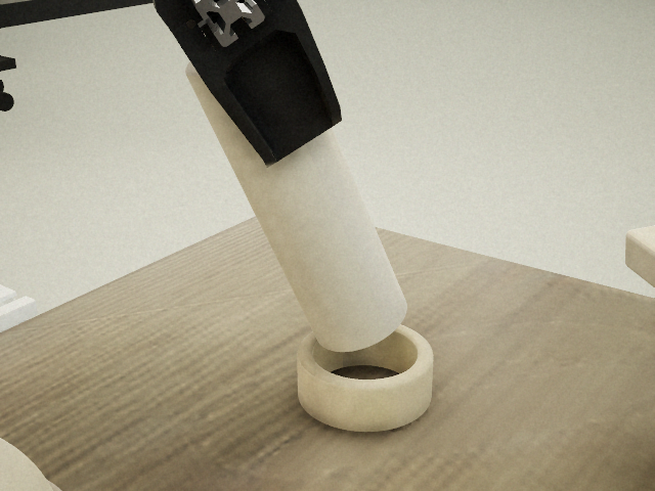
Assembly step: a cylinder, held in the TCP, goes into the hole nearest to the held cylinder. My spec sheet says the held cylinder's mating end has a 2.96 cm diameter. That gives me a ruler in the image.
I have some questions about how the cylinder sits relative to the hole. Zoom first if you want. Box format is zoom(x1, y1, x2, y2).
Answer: zoom(150, 100, 520, 470)
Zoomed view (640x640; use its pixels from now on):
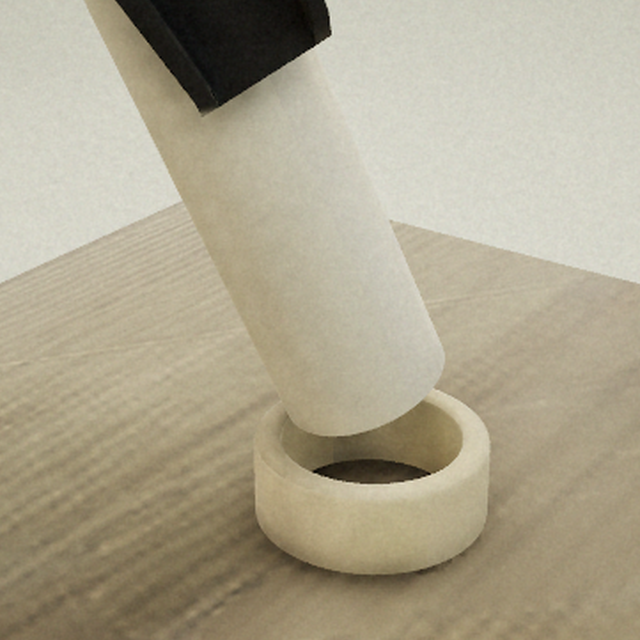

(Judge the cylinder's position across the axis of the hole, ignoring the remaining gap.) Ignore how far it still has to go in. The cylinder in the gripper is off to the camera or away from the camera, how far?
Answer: Away from the camera, 3.0 mm.

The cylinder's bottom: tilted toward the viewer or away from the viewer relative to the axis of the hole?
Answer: away

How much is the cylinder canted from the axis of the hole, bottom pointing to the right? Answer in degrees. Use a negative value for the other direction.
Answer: +21
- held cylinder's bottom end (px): (365, 380)
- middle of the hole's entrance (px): (371, 432)
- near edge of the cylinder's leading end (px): (368, 431)
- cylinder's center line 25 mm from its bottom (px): (314, 266)
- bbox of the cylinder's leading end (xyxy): [287, 328, 444, 437]
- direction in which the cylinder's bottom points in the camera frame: [0.36, 0.81, 0.47]
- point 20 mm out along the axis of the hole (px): (373, 330)
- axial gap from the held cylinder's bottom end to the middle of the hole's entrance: 8.6 mm
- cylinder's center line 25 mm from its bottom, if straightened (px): (366, 250)
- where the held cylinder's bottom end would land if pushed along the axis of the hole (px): (364, 423)
